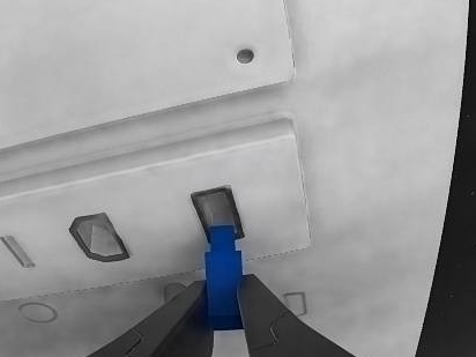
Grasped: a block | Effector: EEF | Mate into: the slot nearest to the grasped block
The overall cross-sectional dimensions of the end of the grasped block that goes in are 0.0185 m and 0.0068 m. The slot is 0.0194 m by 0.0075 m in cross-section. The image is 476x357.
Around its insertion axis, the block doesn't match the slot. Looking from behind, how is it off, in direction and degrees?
Clockwise by 10°

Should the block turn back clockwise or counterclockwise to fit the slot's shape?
counterclockwise

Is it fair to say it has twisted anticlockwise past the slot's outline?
No

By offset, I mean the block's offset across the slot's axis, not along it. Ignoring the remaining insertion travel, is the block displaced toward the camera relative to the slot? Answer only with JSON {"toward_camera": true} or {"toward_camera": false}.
{"toward_camera": false}

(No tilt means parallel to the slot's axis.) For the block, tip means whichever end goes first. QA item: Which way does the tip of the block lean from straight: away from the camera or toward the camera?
The tip leans 4° toward the camera.

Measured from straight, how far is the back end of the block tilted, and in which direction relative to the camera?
4°, away from the camera

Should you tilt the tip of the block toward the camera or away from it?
away

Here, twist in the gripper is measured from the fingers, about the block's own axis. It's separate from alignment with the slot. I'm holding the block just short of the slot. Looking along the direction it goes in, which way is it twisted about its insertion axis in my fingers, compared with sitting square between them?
Clockwise

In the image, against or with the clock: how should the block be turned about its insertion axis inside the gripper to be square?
against the clock

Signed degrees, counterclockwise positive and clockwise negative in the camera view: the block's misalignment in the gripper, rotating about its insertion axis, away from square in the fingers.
-8°

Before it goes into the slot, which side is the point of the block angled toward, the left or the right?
It's angled toward the right.

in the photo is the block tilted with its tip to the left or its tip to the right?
right

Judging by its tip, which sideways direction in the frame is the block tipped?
Right
